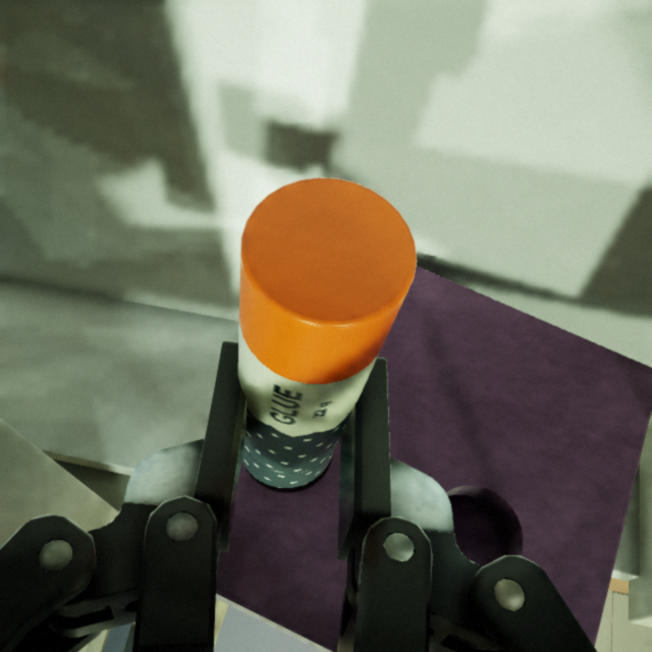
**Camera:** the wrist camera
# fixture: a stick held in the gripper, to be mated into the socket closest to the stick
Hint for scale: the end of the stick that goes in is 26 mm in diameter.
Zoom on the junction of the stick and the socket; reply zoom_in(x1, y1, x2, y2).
zoom_in(120, 210, 440, 530)
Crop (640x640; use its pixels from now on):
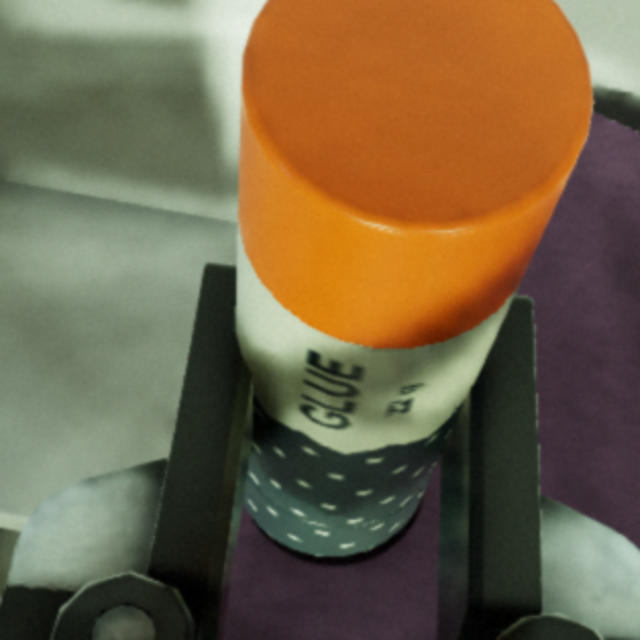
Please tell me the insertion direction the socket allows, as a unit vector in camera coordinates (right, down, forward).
[-0.10, 0.44, 0.89]
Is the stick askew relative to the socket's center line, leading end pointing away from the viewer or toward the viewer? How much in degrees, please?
Toward, 0.8 deg
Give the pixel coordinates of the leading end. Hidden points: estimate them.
(331, 460)
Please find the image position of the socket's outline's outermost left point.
(240, 457)
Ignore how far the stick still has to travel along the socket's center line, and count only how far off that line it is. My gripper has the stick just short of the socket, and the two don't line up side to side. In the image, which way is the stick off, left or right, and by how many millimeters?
Left, 0.6 mm
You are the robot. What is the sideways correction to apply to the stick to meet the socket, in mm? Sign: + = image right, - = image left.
+0.6 mm
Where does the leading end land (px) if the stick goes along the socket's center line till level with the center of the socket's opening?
(325, 495)
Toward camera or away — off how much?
3.7 mm toward the camera.
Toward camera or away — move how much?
3.7 mm away from the camera.
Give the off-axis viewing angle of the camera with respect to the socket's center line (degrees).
16.5 deg
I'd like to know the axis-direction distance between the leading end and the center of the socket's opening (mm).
17.3 mm
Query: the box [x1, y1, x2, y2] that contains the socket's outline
[239, 382, 428, 565]
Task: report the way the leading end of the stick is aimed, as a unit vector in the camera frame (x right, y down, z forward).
[-0.11, 0.45, 0.89]
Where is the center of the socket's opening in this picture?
(334, 471)
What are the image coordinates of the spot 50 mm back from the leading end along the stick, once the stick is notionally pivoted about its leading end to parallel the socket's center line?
(353, 316)
